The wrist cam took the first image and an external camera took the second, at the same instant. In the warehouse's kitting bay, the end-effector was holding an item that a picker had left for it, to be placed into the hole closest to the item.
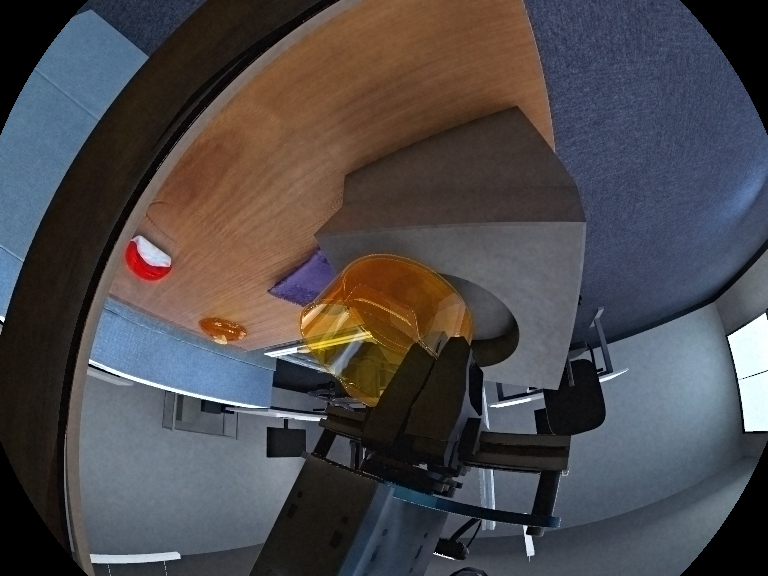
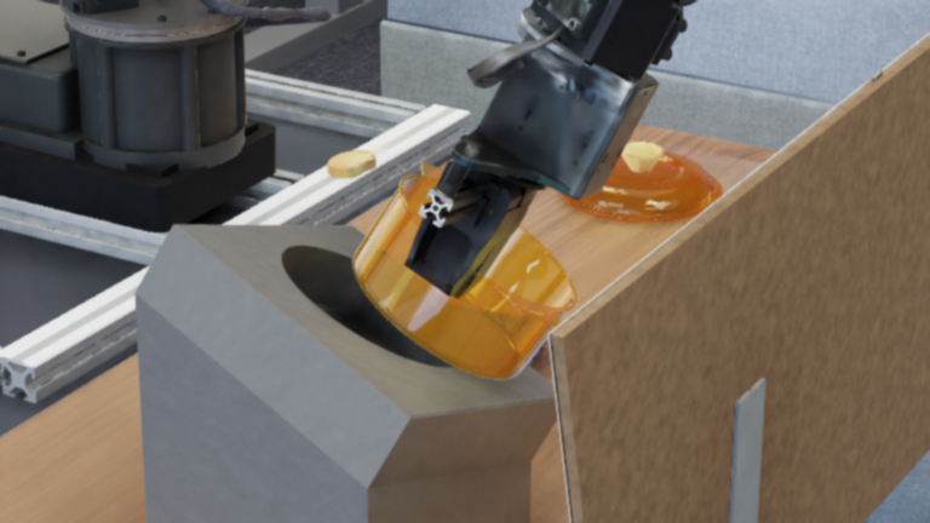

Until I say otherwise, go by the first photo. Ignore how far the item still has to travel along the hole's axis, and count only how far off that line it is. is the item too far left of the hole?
yes
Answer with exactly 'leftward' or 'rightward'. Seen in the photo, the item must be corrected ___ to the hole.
rightward
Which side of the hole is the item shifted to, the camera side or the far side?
The camera side, 2.8 mm.
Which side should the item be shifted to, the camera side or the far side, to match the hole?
The far side, 2.8 mm.
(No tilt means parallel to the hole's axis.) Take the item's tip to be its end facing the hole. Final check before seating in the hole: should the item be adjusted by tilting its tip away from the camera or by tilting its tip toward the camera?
It should be adjusted by tilting its tip 4° toward the camera.
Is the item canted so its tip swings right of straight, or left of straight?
Right
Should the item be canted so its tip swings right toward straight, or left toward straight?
Left
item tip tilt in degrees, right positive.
2
